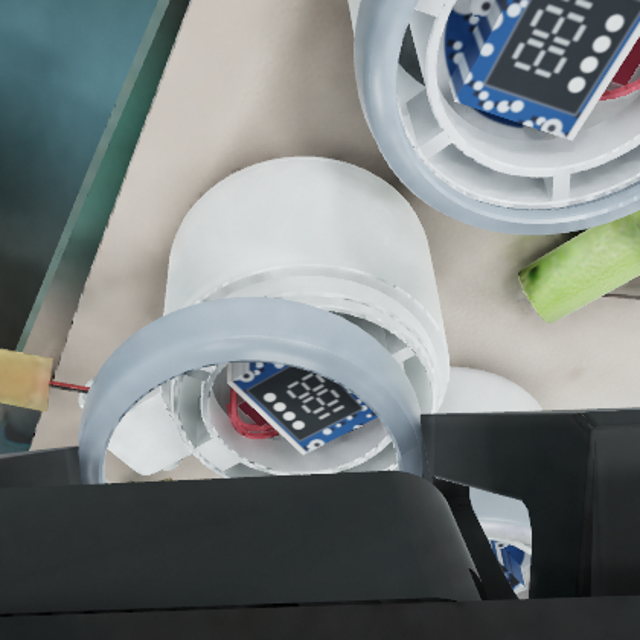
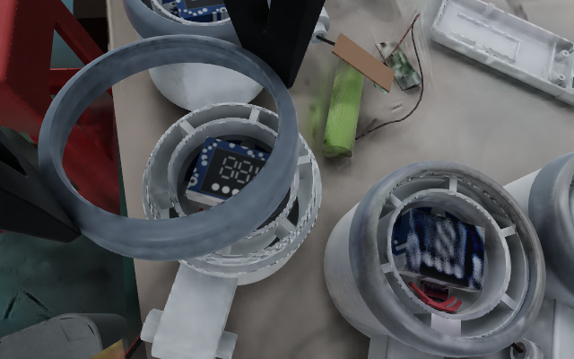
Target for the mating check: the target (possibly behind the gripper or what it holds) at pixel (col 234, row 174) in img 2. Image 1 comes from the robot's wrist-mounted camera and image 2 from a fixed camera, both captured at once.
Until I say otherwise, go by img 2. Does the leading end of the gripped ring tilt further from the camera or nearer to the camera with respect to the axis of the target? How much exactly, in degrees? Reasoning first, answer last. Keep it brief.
If it were straight, the gripped ring would be seen about 28° from end-on
It's seen about 36° from end-on
Its back end leans 36 - 28 = 8° further from the camera, so its leading end points nearer to the camera
Final answer: 8° nearer
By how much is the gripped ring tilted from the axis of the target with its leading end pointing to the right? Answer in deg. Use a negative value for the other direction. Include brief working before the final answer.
Leading end at x=181, y=144
10 mm back along its center line: x=171, y=120
If it were straight, that would be at x=174, y=125
The difference has a component of 2.5 px to the left
At about 4.54 px/mm, that's 2.5 / 4.54 = 0.6 mm
Its back end leans asin(0.6 / 10) = 3° that way, so its leading end points to the right
Final answer: 3
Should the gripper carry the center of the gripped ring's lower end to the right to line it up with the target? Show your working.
Leading end at x=181, y=144, target at x=234, y=174
Gap along the axis ≈ 17.8 mm
Pushed straight on, it lands at x=189, y=171
Its miss has a component of 43.5 px to the left
Scale that way ≈ 3.37 px/mm
Offset = 43.5 / 3.37 = 12.9 mm
Final answer: Yes
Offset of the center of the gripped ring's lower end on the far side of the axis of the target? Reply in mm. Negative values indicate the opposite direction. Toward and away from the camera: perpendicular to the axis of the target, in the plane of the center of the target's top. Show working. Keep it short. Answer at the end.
Img 2: leading end at x=181, y=144, target at x=234, y=174
Img 1: leading end at x=249, y=445, target at x=303, y=410
Let g be the gap along the axis, d the offset away from img 2's camera, and s the offset to the right in img 2
s ≈ -12.9 mm
In img 2 it looks 7.6 mm out along the axis: 0.37 g + 0.92 d + 0.15 s = 7.6
In img 1 it looks 5.8 mm out along the axis: 0.69 g - 0.63 d + 0.35 s = 5.8
Solving: g = 17.9 mm, d = 3.2 mm
Final answer: 3.2
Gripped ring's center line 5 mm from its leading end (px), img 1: x=249, y=463
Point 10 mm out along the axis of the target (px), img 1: x=305, y=447
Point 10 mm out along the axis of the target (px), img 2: x=234, y=160
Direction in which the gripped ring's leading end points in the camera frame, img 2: [-0.04, 0.47, 0.88]
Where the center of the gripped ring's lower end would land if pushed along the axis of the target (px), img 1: x=250, y=378
